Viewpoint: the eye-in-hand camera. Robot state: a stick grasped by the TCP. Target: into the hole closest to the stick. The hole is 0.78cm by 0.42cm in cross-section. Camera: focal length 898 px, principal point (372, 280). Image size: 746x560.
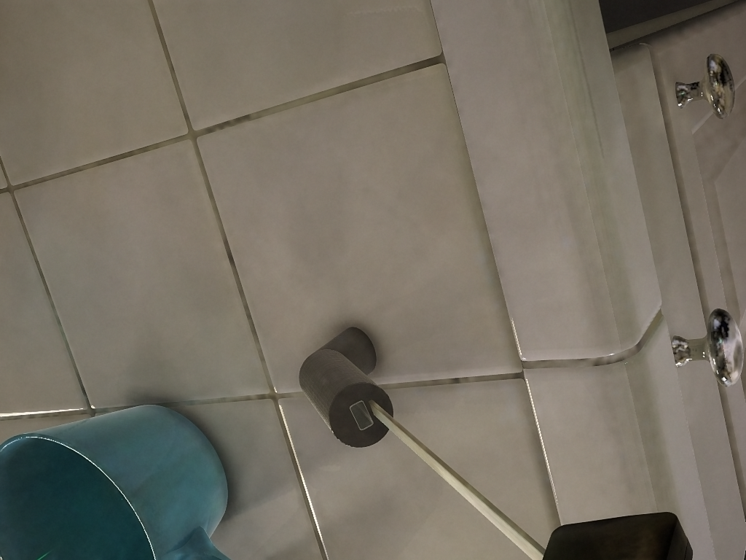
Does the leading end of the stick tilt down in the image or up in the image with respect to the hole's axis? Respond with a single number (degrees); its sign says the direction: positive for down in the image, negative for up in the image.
-1.9

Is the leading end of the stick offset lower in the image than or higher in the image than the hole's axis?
higher

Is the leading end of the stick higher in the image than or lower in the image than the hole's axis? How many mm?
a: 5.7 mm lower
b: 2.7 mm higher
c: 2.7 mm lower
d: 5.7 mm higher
b

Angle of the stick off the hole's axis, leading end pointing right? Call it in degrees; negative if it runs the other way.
-3.6

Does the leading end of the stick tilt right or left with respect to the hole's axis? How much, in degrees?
left, 3.6 degrees

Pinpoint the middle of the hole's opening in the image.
(361, 415)

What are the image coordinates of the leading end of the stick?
(373, 407)

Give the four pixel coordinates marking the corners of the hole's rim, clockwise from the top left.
(349, 407), (362, 400), (373, 423), (360, 430)

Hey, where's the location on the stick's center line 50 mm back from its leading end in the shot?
(431, 459)

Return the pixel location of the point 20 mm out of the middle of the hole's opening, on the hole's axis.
(376, 432)

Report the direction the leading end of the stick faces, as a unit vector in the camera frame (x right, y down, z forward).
[-0.29, -0.12, 0.95]

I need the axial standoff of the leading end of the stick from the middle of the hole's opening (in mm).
1.7 mm

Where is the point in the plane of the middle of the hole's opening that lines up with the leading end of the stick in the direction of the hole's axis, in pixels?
(371, 406)
